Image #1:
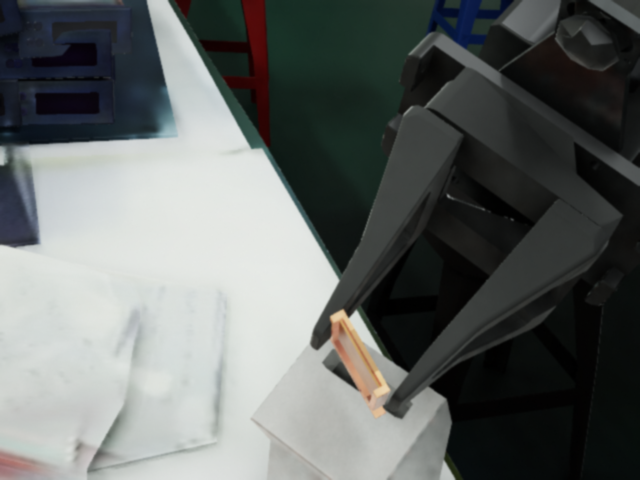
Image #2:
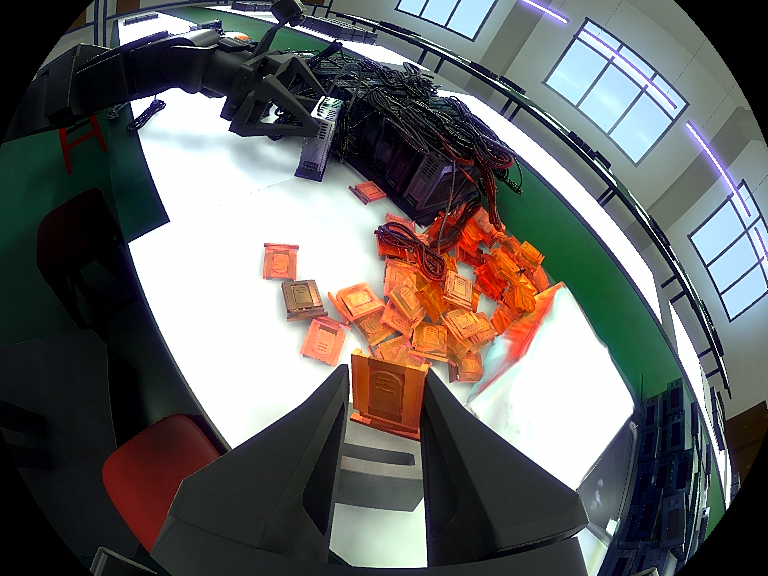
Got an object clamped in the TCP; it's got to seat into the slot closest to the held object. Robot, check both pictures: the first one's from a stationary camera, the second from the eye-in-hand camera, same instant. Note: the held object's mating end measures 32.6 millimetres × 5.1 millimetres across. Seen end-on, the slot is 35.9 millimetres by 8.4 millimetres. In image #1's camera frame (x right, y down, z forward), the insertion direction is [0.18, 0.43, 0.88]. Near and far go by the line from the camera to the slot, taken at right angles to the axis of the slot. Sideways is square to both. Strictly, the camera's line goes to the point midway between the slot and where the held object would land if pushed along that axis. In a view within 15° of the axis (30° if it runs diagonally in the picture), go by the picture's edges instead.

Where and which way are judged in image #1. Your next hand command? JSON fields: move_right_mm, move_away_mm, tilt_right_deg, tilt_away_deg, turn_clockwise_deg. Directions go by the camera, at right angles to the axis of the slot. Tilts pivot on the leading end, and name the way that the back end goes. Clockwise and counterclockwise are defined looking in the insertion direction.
{"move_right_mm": 2.0, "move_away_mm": 1.1, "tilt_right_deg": -6, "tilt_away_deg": 11, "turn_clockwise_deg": -23}
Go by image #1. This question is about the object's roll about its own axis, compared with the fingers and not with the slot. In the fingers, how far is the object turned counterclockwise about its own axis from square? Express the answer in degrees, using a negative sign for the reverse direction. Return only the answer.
-22
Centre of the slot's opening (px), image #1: (366, 382)
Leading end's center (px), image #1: (356, 373)
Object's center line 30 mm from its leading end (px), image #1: (359, 356)
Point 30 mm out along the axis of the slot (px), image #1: (354, 355)
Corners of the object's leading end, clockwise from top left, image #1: (327, 335), (337, 329), (385, 413), (375, 419)
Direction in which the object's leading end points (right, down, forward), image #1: [0.00, 0.31, 0.95]
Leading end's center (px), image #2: (385, 428)
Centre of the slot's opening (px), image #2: (377, 455)
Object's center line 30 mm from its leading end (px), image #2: (388, 372)
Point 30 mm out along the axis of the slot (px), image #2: (394, 410)
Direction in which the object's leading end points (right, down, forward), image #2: [-0.02, 0.95, 0.30]
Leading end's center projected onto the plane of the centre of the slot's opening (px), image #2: (377, 451)
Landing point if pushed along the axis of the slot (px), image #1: (363, 387)
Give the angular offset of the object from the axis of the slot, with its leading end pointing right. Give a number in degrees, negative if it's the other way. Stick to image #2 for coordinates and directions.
12
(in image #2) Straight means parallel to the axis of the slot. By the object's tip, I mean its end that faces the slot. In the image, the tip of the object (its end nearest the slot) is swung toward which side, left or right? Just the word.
right
